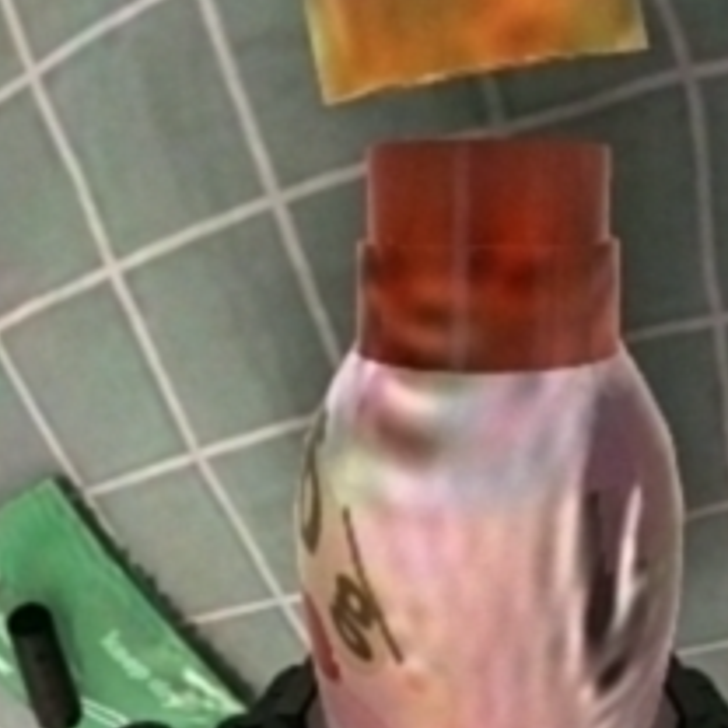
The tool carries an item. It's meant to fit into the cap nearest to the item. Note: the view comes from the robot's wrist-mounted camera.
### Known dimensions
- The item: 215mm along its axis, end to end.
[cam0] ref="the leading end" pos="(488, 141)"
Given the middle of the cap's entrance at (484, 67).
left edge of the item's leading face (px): (367, 147)
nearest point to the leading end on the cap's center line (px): (500, 143)
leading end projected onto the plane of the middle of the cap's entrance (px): (473, 71)

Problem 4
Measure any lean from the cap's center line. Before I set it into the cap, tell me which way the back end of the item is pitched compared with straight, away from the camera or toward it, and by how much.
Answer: Toward the camera by 8°

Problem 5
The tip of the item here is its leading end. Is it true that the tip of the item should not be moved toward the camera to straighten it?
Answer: No

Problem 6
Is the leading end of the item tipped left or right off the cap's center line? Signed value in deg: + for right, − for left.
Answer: +10

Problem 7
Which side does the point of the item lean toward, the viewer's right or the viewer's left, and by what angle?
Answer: The viewer's right, 10°
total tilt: 13°
